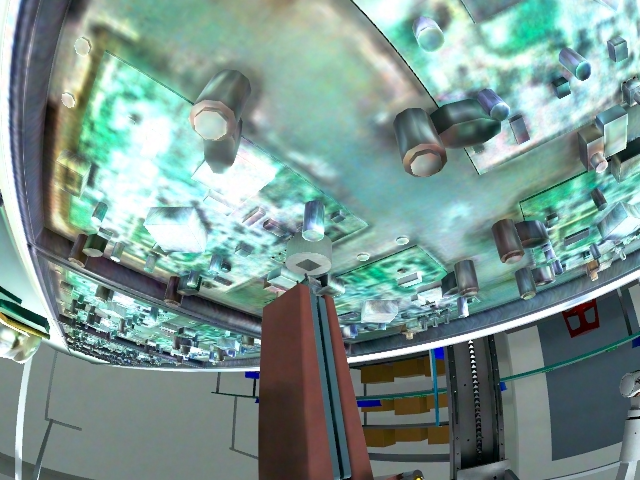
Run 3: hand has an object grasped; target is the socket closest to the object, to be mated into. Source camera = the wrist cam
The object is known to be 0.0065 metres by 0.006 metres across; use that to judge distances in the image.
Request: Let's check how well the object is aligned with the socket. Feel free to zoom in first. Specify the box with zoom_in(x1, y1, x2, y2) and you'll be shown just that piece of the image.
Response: zoom_in(260, 230, 360, 330)
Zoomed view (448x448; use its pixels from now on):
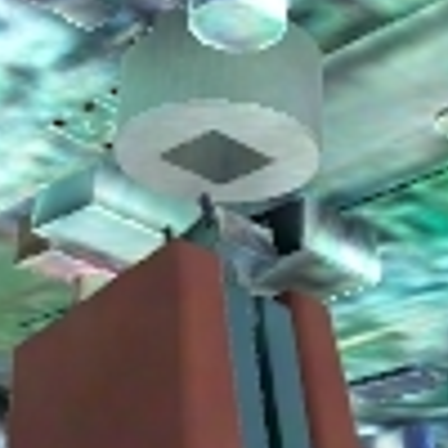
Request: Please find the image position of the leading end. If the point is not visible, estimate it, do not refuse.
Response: [214, 224]
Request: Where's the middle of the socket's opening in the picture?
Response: [217, 158]
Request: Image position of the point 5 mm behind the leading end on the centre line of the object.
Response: [225, 273]
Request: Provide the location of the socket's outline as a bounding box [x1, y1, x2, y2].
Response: [155, 129, 279, 186]
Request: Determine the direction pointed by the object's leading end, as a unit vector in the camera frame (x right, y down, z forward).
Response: [-0.20, -0.65, 0.73]
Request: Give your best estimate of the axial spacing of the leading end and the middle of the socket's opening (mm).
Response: 6 mm
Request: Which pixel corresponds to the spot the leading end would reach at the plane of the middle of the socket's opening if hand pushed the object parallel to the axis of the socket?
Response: [216, 159]
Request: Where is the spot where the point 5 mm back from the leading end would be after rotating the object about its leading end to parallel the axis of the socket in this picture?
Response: [211, 282]
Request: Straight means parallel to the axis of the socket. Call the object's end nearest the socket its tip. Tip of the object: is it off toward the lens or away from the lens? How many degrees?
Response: Away from the lens, 16°
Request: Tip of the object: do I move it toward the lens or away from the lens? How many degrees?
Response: Toward the lens, 16°
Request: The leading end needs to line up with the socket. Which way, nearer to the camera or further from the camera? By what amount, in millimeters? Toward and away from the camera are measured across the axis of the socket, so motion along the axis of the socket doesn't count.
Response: 0 mm
